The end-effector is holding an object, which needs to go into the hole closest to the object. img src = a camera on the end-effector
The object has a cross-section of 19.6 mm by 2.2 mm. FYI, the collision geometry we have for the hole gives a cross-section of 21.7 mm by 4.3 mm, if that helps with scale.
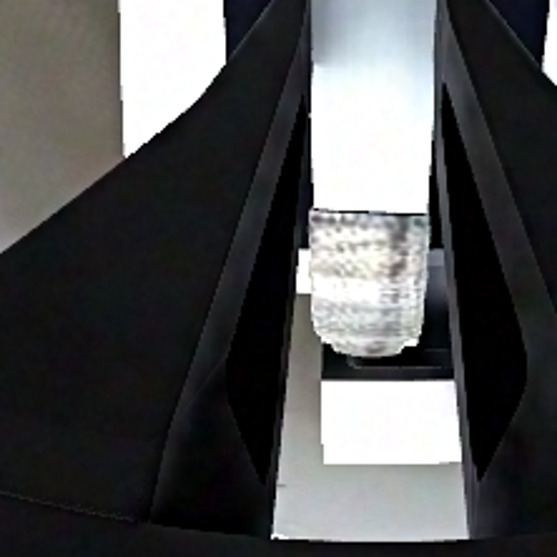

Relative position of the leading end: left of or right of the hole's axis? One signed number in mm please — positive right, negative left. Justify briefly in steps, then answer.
Leading end at (367,352), hole at (411,359)
Gap along the axis ≈ 2.6 mm
Pushed straight in, it lands at (367,360)
Its miss has a component of 44.5 px left
Scale that way ≈ 5.42 px/mm
Offset = 44.5 / 5.42 = 8.2 mm
Final answer: -8.2

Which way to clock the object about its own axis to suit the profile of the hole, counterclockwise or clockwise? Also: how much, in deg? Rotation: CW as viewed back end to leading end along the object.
3° counterclockwise

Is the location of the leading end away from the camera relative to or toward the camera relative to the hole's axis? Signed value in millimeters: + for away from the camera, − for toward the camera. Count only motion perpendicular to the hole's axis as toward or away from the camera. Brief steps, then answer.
Leading end at (367,352), hole at (411,359)
Gap along the axis ≈ 2.6 mm
Pushed straight in, it lands at (367,360)
Its miss has a component of 3.1 px toward the camera
Scale that way ≈ 3.79 px/mm
Offset = 3.1 / 3.79 = 0.8 mm
Final answer: -0.8

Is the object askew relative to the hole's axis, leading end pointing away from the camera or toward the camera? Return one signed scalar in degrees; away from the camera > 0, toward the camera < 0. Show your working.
If it were straight, the object would be seen about 39° from end-on
It's seen about 32° from end-on
Its back end leans 39 - 32 = 7° toward the camera, so its leading end points away from the camera
Final answer: +7

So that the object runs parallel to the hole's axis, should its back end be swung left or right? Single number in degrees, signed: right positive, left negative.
0
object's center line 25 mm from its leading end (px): (368,279)
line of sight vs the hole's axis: 38°
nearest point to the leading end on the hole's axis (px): (412,351)
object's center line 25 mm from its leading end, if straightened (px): (369,267)
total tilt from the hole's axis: 6°
